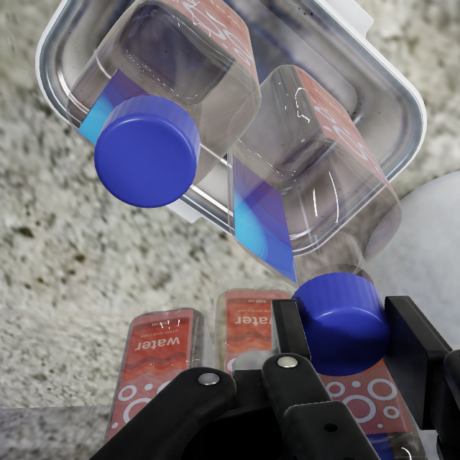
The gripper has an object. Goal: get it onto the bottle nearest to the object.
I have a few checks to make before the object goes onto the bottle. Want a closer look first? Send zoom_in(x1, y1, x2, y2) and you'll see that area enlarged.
zoom_in(250, 210, 410, 370)
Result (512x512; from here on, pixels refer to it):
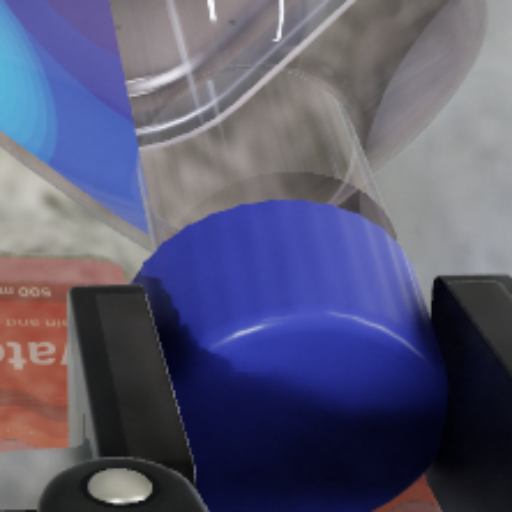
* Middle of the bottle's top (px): [278, 269]
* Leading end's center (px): [269, 316]
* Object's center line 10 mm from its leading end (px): [286, 384]
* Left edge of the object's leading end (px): [124, 351]
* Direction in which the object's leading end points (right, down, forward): [0.00, -0.55, 0.84]
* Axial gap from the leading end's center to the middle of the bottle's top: 7 mm
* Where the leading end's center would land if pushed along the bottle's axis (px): [258, 277]
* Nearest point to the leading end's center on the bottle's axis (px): [289, 309]
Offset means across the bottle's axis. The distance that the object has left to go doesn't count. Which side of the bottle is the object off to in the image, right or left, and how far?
Left, 2 mm
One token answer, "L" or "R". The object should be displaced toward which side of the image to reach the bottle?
R
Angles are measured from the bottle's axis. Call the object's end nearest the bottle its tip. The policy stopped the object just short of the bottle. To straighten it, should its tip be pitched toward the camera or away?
Its tip should be pitched away from the camera.
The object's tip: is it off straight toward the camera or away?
Toward, by 2°.
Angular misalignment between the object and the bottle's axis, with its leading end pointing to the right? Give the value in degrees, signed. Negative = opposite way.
1
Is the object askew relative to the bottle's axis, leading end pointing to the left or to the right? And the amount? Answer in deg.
1 deg right
